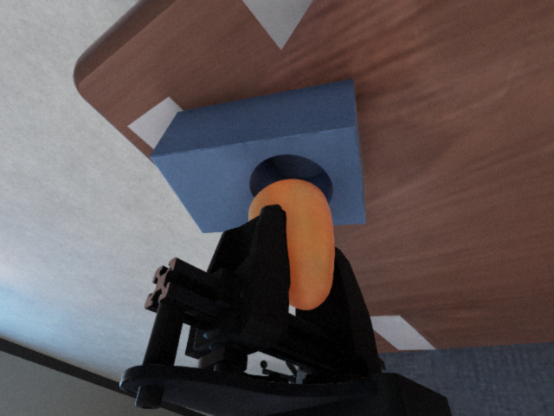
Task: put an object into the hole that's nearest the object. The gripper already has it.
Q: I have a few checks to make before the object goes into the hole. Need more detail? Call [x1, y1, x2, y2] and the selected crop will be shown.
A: [170, 150, 410, 390]
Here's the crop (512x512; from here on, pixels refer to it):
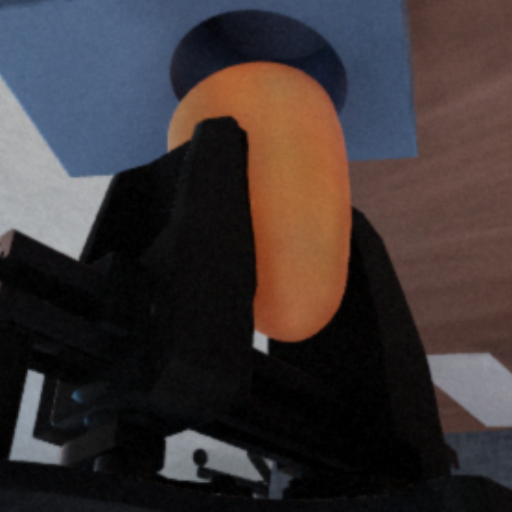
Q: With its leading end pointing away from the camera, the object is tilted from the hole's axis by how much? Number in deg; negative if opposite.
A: 8.5
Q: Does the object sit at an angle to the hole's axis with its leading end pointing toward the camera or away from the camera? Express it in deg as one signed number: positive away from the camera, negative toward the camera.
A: 8.5
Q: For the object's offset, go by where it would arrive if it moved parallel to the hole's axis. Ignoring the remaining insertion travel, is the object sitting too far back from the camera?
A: Yes.
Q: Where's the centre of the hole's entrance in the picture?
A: (258, 83)
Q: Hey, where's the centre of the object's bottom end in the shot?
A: (252, 130)
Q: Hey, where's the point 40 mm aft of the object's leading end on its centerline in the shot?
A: (287, 292)
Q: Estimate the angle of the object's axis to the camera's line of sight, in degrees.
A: 42.5 deg
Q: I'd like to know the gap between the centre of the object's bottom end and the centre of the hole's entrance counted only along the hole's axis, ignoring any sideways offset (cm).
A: 0.93 cm
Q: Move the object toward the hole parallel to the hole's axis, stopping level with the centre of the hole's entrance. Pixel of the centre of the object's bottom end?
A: (257, 98)
